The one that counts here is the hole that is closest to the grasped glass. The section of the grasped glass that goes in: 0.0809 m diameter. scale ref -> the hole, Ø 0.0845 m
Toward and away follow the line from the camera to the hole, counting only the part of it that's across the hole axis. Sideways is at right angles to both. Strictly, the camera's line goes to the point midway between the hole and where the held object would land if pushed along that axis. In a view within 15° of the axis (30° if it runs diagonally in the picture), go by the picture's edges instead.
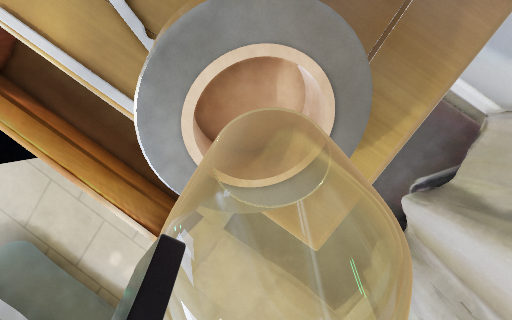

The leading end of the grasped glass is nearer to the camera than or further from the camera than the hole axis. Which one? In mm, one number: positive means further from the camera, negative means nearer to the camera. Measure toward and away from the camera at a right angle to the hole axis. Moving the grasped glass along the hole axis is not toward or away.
10
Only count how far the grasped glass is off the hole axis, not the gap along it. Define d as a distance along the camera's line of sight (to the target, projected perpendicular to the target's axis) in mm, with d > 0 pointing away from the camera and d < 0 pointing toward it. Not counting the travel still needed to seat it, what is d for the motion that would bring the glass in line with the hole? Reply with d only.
-10
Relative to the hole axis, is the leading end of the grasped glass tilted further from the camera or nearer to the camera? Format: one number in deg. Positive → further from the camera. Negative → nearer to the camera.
4.7
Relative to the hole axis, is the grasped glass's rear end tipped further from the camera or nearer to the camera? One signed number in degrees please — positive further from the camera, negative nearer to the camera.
-4.7
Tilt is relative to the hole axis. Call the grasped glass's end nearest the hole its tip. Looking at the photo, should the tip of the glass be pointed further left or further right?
It should be pointed further left.
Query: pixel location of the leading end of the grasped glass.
(271, 162)
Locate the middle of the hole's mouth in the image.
(261, 125)
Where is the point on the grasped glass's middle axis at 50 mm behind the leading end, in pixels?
(275, 227)
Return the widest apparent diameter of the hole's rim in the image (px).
136 px
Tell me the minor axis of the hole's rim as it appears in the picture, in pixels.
119 px
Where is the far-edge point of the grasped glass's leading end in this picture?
(289, 204)
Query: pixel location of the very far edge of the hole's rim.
(282, 173)
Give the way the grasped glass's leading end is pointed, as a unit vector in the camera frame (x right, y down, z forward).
[0.01, -0.55, 0.84]
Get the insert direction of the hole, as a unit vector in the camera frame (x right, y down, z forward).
[-0.20, -0.54, 0.82]
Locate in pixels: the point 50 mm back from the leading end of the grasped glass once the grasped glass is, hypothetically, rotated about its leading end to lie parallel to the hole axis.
(299, 225)
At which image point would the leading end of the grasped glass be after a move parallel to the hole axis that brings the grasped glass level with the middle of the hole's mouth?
(261, 141)
